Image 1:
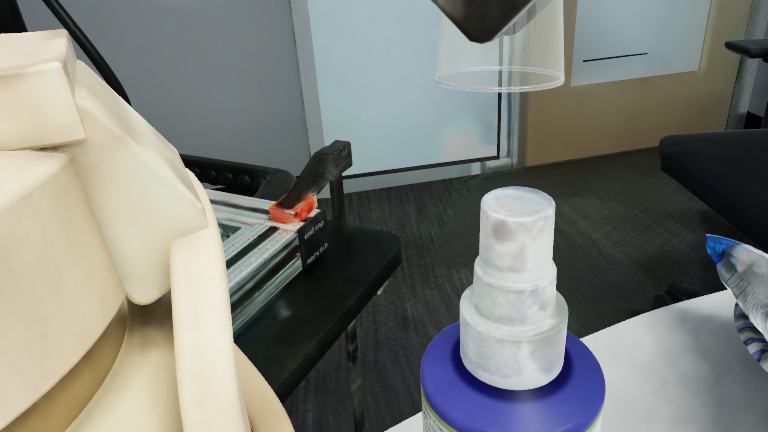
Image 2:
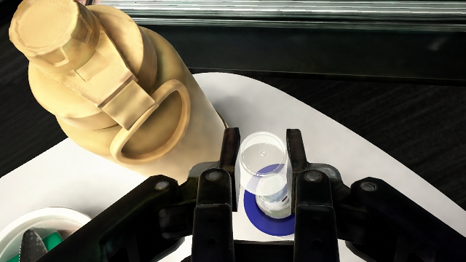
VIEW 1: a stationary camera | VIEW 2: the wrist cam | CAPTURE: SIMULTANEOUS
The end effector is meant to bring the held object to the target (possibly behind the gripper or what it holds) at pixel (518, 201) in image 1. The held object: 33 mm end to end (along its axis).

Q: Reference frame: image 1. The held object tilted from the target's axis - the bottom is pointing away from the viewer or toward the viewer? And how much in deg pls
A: toward, 6 degrees
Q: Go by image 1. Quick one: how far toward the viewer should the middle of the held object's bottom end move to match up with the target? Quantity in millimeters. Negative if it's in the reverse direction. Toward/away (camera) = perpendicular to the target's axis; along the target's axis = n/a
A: -2
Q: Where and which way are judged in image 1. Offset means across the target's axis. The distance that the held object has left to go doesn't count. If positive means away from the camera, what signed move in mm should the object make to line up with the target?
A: +2 mm
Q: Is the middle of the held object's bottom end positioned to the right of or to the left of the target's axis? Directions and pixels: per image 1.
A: left
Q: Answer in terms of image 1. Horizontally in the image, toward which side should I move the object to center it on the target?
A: The right.
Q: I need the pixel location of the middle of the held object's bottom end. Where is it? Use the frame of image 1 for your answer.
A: (498, 80)
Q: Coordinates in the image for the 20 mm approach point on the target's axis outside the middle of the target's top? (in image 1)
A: (521, 120)
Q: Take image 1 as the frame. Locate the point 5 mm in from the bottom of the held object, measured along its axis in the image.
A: (499, 56)
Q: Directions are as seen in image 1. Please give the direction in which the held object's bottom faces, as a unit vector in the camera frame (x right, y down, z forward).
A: [0.03, 0.92, 0.38]
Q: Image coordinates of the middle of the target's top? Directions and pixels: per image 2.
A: (272, 187)
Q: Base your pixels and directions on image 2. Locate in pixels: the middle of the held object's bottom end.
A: (263, 168)
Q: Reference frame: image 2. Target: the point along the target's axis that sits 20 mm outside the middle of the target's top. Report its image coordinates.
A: (269, 181)
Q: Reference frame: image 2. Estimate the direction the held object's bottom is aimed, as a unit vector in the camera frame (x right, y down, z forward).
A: [0.08, 0.29, 0.96]
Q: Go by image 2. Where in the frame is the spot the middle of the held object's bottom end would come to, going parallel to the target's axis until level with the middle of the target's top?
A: (268, 178)
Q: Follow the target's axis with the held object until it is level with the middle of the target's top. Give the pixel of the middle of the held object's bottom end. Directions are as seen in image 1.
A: (495, 203)
